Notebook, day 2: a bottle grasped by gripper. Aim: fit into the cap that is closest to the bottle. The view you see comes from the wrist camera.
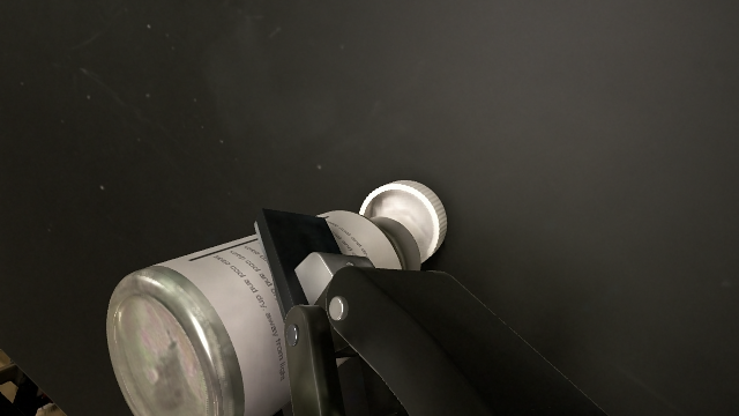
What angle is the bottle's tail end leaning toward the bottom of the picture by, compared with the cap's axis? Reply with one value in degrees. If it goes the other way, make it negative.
1
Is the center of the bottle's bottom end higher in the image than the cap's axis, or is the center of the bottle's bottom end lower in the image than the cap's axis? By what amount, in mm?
Lower, 9 mm
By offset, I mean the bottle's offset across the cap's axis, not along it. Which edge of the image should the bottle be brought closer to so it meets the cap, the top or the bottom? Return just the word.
top
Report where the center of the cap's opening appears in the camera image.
x=397, y=226
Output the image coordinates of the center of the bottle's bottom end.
x=384, y=256
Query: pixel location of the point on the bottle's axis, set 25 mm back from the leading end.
x=350, y=273
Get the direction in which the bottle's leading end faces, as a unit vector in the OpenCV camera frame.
[0.56, -0.18, 0.81]
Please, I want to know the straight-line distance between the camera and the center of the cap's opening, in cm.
21.3 cm
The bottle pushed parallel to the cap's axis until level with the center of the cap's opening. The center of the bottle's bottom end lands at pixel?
x=398, y=246
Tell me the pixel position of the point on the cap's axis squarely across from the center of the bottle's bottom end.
x=383, y=235
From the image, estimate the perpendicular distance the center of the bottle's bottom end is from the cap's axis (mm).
9 mm
